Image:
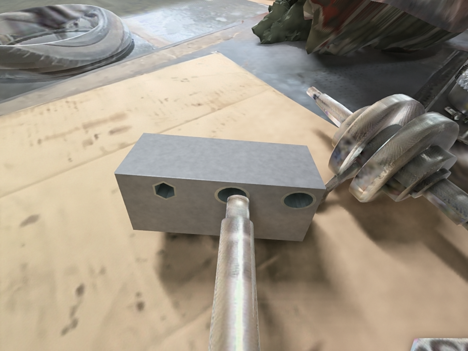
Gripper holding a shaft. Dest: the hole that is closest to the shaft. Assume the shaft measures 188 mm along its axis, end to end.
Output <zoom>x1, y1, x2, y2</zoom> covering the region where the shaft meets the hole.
<zoom>160, 130, 340, 310</zoom>
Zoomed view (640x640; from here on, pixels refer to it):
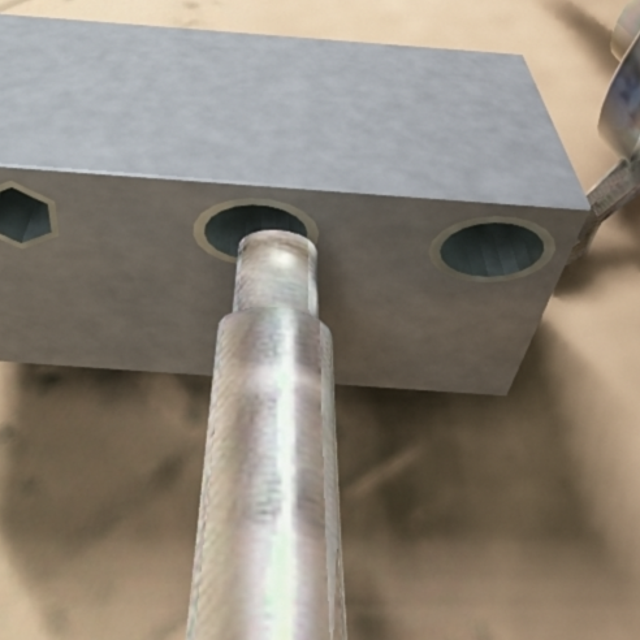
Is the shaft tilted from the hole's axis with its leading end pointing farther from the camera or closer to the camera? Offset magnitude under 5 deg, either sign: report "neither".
neither
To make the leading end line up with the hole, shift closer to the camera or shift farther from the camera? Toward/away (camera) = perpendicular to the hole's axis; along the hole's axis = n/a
Farther
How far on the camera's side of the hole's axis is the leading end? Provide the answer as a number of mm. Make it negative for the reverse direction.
2
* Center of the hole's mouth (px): (255, 233)
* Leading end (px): (277, 249)
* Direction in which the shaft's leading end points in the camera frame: [0.04, -0.65, 0.76]
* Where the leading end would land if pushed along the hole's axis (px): (278, 224)
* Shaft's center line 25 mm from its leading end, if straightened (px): (275, 382)
